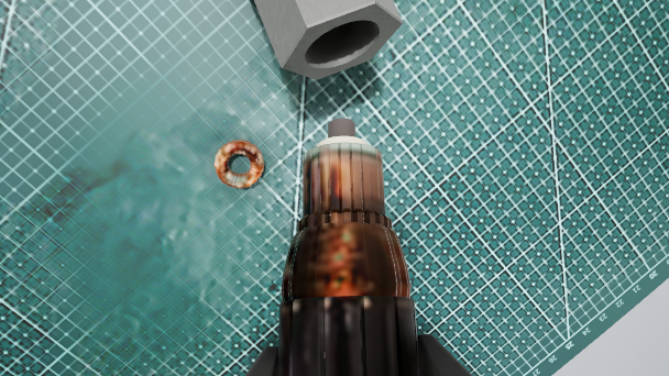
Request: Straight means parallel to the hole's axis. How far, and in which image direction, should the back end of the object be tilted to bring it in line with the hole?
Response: 18° to the right

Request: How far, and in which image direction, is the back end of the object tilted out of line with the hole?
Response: 18° to the left

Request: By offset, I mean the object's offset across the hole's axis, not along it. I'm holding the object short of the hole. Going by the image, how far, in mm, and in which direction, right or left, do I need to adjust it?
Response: 8 mm, right

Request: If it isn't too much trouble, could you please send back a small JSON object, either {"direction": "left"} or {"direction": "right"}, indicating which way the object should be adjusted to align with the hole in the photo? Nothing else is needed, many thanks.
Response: {"direction": "right"}

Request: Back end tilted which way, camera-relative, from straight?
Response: Toward the camera.
